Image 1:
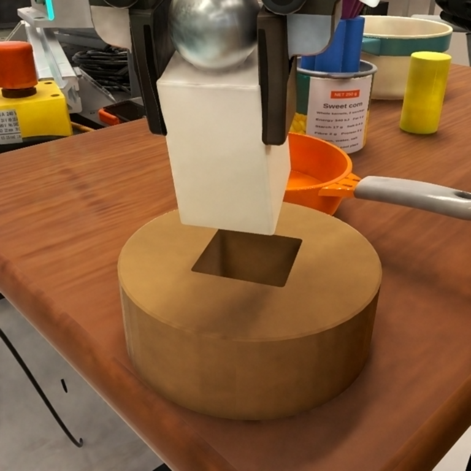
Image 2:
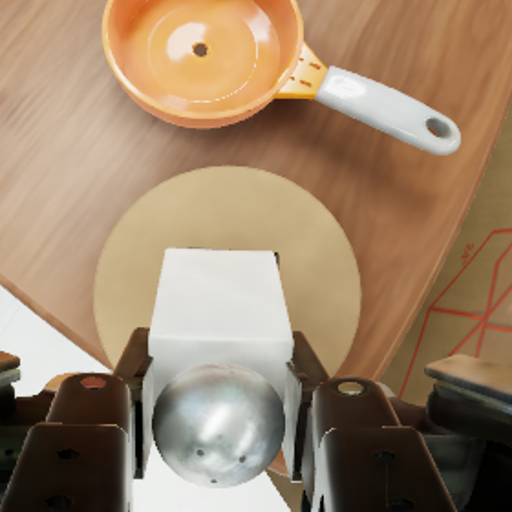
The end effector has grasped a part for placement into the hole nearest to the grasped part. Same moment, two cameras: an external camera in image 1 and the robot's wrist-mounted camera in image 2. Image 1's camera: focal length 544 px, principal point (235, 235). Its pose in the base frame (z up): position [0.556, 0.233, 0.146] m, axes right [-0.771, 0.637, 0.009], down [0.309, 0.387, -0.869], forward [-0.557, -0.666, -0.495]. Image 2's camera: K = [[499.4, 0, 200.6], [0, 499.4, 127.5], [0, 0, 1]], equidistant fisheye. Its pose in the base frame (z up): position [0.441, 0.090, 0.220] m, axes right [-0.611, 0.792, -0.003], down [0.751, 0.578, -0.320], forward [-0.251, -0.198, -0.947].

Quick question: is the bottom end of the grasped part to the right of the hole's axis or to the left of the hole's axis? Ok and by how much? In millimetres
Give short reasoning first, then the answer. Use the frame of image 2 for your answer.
Leading end at (218, 300), hole at (229, 297)
Gap along the axis ≈ 24.6 mm
Pushed straight in, it lands at (215, 298)
Its miss has a component of 13.1 px to the left
Scale that way ≈ 2.75 px/mm
Offset = 13.1 / 2.75 = 4.8 mm
=> left, 4.8 mm

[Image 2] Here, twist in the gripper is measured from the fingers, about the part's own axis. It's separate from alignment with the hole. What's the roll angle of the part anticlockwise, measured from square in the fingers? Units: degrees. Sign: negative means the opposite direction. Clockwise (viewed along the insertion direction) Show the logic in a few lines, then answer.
Across its leading end, its midline runs from (164, 298) to (271, 301)
Square in the fingers, that would run from (164, 298) to (271, 301)
So it's rolled about 0°
=> 0

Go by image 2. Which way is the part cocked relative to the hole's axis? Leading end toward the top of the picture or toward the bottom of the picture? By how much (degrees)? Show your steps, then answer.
Leading end at (218, 300)
50 mm back along its center line: (218, 381)
If it were straight, that would be at (224, 304)
The difference has a component of 78.2 px toward the bottom of the picture
At about 4.4 px/mm, that's 78.2 / 4.4 = 17.8 mm
Its back end leans asin(17.8 / 50) = 21° that way, so its leading end points toward the top of the picture
=> up, 21°

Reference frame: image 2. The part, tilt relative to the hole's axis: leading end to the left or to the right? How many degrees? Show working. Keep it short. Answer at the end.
Leading end at (218, 300)
50 mm back along its center line: (218, 381)
If it were straight, that would be at (224, 304)
The difference has a component of 6.0 px to the left
At about 4.56 px/mm, that's 6.0 / 4.56 = 1.3 mm
Its back end leans asin(1.3 / 50) = 1° that way, so its leading end points to the right
=> right, 1°

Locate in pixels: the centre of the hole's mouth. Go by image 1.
(249, 254)

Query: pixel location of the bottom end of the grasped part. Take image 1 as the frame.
(237, 195)

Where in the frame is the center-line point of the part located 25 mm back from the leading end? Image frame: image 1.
(230, 143)

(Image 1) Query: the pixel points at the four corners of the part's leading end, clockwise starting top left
(206, 160), (291, 168), (273, 237), (180, 225)

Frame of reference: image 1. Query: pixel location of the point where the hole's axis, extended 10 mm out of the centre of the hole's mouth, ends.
(249, 231)

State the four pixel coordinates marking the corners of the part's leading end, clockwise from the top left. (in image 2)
(165, 247), (274, 250), (267, 348), (164, 345)

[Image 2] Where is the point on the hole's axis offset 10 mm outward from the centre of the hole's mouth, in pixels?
(230, 298)

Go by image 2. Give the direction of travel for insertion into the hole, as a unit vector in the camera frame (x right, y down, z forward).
[0.00, 0.32, 0.95]

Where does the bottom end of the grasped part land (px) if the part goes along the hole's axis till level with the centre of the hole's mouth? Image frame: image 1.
(237, 253)
